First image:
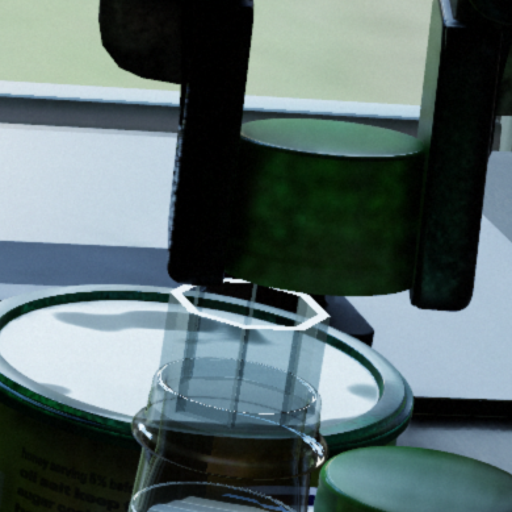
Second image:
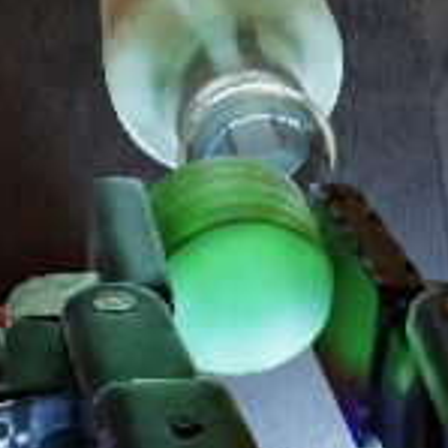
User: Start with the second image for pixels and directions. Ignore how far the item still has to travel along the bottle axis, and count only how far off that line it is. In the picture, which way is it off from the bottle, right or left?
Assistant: left

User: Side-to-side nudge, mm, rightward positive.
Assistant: 9 mm

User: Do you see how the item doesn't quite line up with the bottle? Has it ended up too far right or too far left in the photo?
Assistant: It's ended up too far left.

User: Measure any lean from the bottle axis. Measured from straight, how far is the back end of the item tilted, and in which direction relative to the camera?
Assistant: 6°, away from the camera
